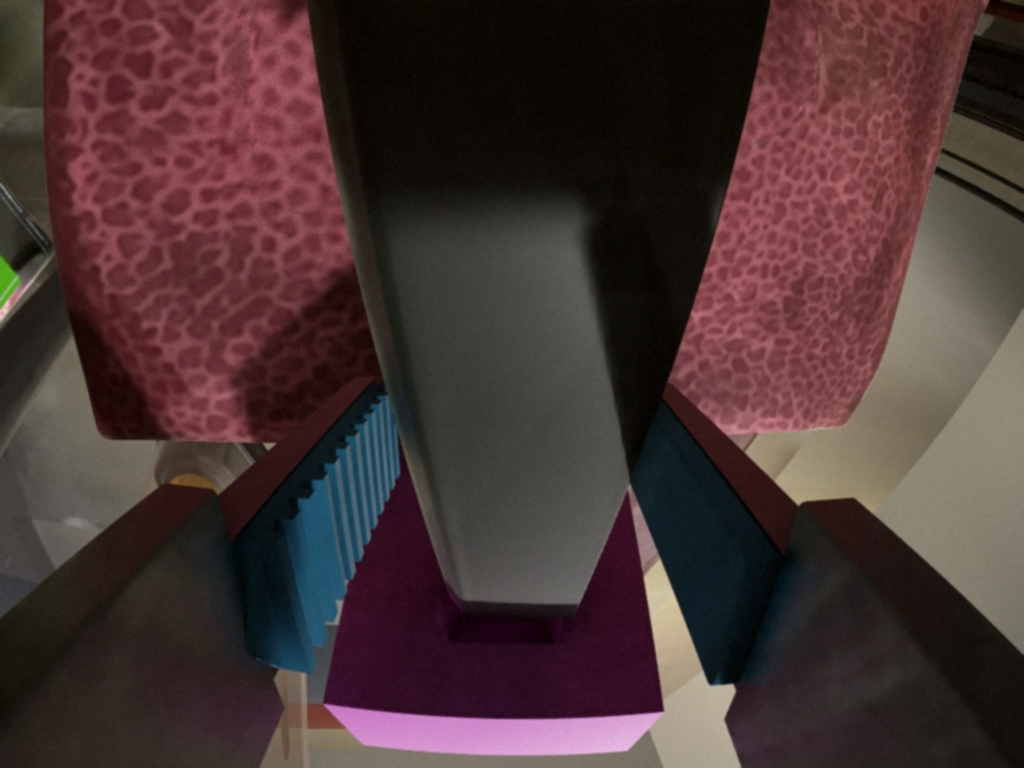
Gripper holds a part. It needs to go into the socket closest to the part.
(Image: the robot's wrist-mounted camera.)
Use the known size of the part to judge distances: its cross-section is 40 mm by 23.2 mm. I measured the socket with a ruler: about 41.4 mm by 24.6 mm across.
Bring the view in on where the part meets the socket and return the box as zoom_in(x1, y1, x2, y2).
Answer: zoom_in(200, 50, 810, 660)
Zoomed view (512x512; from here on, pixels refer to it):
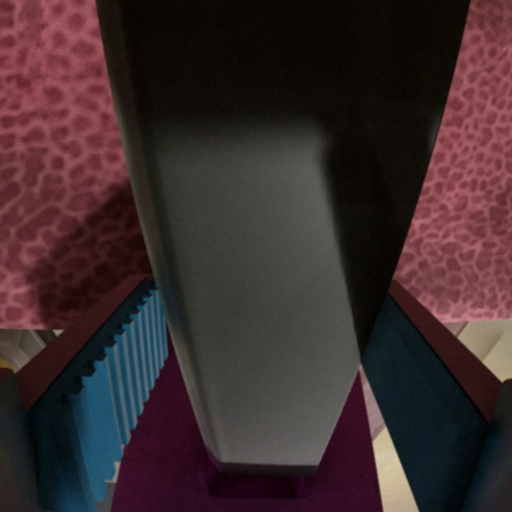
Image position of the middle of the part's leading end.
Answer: [260, 448]
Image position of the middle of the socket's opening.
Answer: [251, 470]
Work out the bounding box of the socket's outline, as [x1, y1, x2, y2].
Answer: [197, 443, 305, 498]
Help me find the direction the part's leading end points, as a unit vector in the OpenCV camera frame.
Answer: [-0.01, 0.64, 0.76]
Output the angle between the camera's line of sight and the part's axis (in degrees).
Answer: 18°
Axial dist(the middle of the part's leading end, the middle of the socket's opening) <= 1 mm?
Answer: No
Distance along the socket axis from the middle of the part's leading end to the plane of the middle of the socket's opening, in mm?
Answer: 8 mm
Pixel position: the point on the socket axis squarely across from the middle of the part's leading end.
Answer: [251, 461]
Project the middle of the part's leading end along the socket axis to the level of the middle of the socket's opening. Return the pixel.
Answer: [260, 457]
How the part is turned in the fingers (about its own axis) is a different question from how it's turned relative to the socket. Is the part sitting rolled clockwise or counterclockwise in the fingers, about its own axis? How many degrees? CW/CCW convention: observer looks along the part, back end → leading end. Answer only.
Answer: 0°
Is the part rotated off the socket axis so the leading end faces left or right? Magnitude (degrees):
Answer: 0°
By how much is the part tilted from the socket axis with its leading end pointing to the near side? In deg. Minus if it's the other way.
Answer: -12
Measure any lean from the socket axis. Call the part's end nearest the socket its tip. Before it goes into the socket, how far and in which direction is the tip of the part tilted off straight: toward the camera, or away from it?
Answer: 12° away from the camera
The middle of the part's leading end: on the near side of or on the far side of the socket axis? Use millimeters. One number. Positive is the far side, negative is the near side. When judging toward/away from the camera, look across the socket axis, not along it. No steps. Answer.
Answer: 6
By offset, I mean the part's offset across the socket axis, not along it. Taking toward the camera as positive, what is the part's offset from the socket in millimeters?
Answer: -6 mm
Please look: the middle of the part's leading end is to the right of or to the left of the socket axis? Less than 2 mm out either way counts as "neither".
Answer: Right
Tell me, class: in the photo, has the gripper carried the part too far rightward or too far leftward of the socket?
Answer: It has carried it too far rightward.
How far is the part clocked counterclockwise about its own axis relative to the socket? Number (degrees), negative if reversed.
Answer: -1
